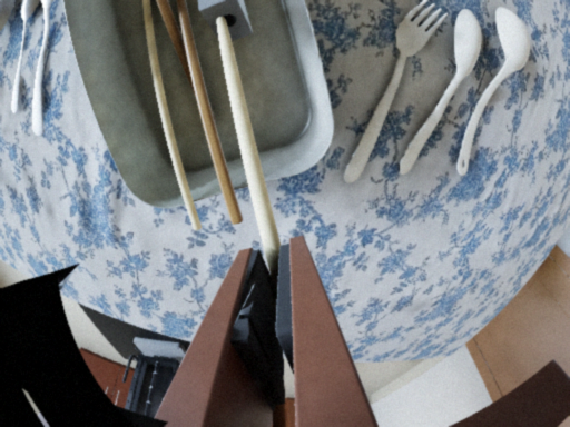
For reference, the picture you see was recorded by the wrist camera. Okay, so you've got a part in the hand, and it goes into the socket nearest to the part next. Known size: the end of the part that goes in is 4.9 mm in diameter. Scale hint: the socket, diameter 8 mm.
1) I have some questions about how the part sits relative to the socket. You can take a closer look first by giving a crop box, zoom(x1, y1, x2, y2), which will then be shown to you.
zoom(150, 0, 270, 120)
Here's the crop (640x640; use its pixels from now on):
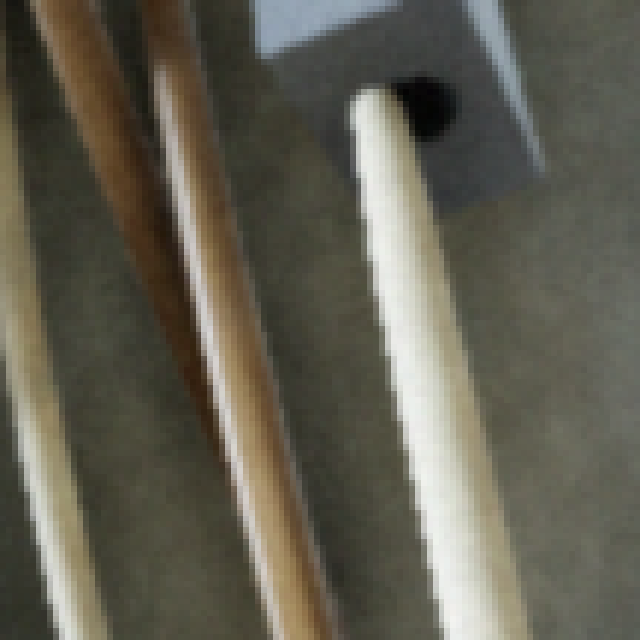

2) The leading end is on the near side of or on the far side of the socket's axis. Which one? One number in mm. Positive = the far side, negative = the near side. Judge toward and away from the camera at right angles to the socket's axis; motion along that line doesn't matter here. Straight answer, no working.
-3

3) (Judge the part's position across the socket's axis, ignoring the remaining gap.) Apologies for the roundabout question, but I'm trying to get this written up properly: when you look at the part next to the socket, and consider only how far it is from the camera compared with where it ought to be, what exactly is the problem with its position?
It's too close to the camera

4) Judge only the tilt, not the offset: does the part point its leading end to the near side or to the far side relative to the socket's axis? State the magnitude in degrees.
0°
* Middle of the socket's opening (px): [413, 111]
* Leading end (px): [375, 100]
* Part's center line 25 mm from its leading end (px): [418, 312]
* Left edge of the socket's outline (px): [365, 122]
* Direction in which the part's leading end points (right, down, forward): [-0.24, -0.97, 0.04]
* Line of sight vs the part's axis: 41°
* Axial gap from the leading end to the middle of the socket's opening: 1 mm
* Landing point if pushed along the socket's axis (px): [373, 93]
